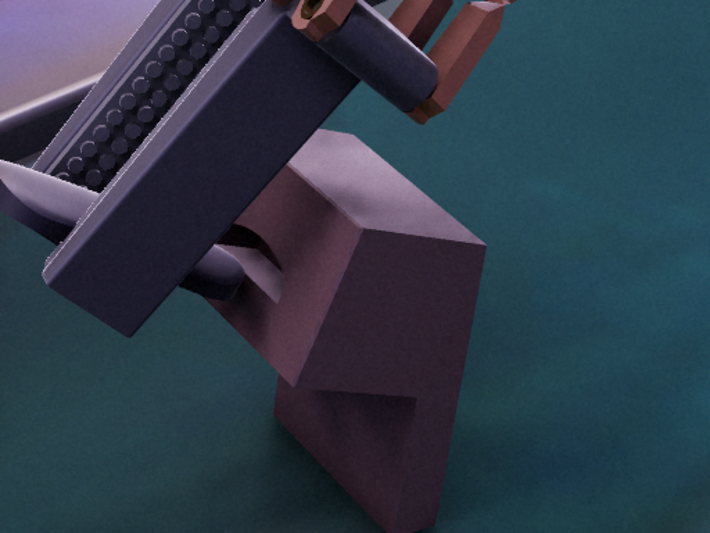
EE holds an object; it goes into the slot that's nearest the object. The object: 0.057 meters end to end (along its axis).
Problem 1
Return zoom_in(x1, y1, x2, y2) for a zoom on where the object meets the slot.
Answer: zoom_in(0, 30, 430, 460)
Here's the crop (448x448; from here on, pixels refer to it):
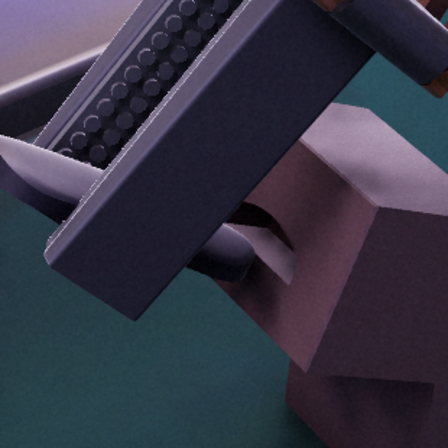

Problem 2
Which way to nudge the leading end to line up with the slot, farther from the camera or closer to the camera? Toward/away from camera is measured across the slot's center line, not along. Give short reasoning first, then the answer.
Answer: Leading end at (247, 256), slot at (263, 234)
Gap along the axis ≈ 1.1 mm
Pushed straight in, it lands at (251, 256)
Its miss has a component of 9.4 px farther from the camera
Scale that way ≈ 3.22 px/mm
Offset = 9.4 / 3.22 = 2.9 mm
Final answer: Closer

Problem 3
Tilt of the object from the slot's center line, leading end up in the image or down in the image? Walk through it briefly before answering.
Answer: Leading end at (247, 256)
50 mm back along its center line: (19, 166)
If it were straight, that would be at (28, 230)
The difference has a component of 63.3 px up in the image
At about 5.56 px/mm, that's 63.3 / 5.56 = 11.4 mm
Its rear end leans asin(11.4 / 50) = 13° that way, so its leading end points down in the image
Final answer: Down

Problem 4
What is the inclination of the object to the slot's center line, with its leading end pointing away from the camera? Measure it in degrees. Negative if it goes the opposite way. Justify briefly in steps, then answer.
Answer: If it were straight, the object would be seen about 52° from end-on
It's seen about 63° from end-on
Its rear end leans 63 - 52 = 11° farther from the camera, so its leading end points closer to the camera
Final answer: -11

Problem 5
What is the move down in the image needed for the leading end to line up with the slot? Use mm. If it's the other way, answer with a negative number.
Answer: -4.4

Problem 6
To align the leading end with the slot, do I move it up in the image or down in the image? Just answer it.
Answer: Up
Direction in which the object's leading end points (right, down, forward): [0.80, 0.33, 0.50]
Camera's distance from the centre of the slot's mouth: 45.5 cm
